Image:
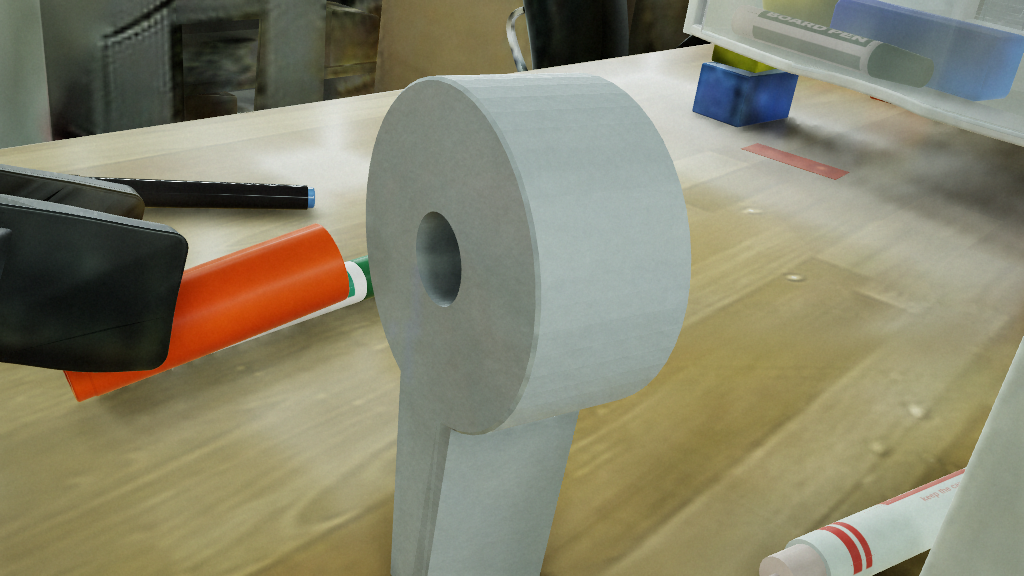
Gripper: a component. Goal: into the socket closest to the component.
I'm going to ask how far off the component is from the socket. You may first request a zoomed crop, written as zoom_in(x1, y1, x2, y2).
zoom_in(40, 90, 510, 560)
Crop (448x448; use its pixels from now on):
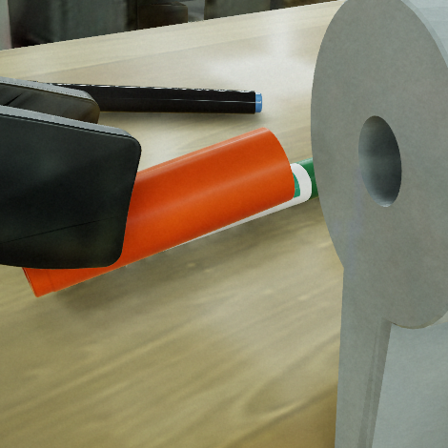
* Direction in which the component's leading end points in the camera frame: [0.82, -0.36, 0.45]
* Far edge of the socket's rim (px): (359, 163)
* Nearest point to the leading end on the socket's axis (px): (297, 172)
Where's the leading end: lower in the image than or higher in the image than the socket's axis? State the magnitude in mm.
Higher, 2.1 mm
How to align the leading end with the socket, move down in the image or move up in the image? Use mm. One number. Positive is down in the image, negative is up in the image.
2.1
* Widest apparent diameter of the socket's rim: 91 px
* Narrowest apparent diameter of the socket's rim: 42 px
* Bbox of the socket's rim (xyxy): [358, 115, 401, 206]
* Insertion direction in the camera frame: [0.84, -0.14, 0.52]
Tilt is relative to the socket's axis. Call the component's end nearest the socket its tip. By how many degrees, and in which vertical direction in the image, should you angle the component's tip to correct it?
13° down
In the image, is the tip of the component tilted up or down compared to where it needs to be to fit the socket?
up
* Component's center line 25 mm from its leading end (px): (146, 213)
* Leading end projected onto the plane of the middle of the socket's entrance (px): (355, 153)
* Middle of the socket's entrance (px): (379, 161)
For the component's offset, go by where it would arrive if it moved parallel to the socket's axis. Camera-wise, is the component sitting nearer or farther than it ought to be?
farther
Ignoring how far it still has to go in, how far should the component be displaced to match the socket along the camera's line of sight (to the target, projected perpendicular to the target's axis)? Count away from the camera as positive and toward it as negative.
-9.4 mm
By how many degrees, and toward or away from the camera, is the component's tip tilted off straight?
3 degrees, toward the camera.
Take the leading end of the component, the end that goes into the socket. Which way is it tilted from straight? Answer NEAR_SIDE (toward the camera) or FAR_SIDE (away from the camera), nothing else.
NEAR_SIDE
